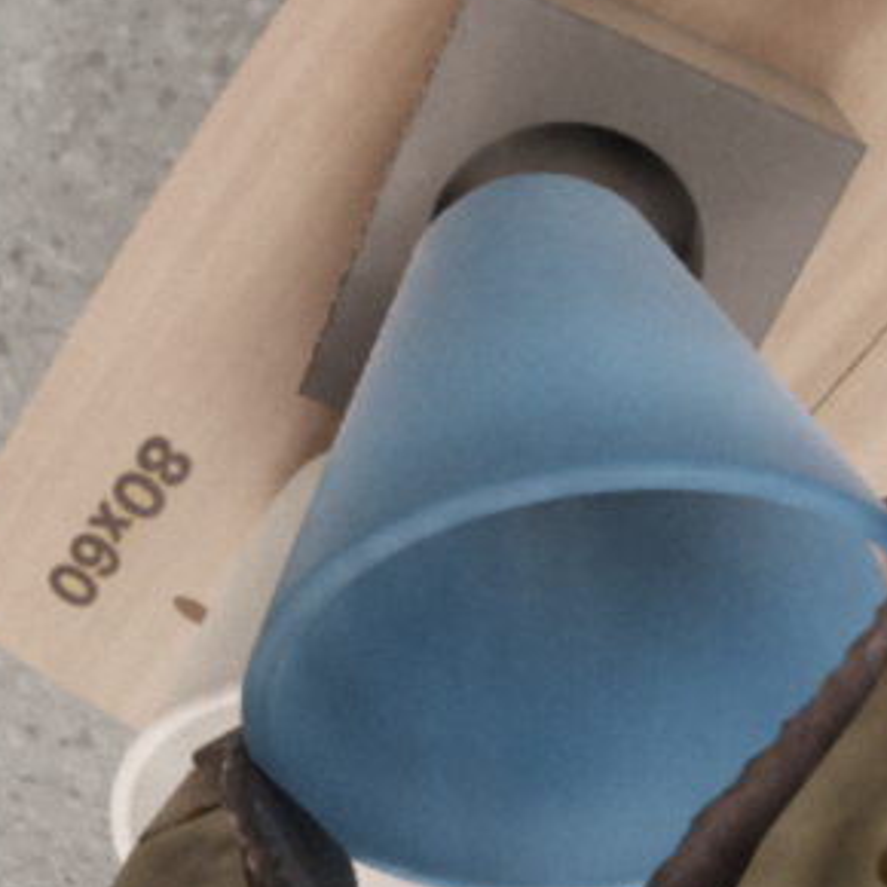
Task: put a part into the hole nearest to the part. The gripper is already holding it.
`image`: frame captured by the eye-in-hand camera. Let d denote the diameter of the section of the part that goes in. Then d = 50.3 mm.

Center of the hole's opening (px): (565, 257)

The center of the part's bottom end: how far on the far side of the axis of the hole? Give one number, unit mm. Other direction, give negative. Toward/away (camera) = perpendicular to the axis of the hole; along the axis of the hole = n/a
-3.7

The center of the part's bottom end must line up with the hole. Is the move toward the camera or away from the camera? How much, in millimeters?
Away, 3.7 mm
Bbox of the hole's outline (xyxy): [425, 122, 703, 381]

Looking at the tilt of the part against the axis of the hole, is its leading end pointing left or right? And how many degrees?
Left, 5.9°

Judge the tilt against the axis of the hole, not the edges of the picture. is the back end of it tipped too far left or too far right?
right
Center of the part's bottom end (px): (535, 276)

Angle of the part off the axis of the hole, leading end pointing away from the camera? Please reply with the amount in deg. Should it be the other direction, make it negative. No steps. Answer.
-12.7

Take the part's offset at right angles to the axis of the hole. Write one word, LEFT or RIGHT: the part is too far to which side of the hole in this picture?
LEFT
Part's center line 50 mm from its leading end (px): (568, 483)
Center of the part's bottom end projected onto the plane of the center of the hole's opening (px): (537, 237)
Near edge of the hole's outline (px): (568, 121)
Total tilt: 14.0°
